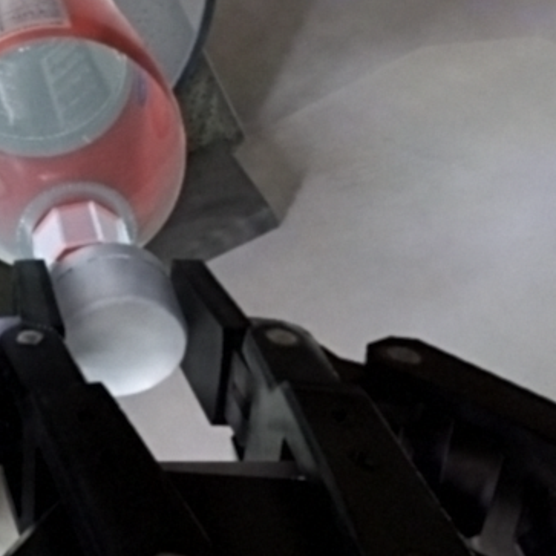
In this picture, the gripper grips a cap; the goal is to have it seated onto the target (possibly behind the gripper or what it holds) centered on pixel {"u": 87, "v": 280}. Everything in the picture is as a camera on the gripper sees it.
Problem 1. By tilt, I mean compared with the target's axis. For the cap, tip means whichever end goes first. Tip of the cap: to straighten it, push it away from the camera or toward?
Away

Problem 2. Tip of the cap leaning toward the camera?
Yes

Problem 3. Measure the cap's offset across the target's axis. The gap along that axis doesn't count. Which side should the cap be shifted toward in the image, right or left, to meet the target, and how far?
Left, 3.3 mm

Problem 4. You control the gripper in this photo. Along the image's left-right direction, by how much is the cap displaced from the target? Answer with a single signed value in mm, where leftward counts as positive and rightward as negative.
-3.3 mm

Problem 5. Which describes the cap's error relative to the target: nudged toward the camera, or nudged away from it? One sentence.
It's nudged away from the camera.
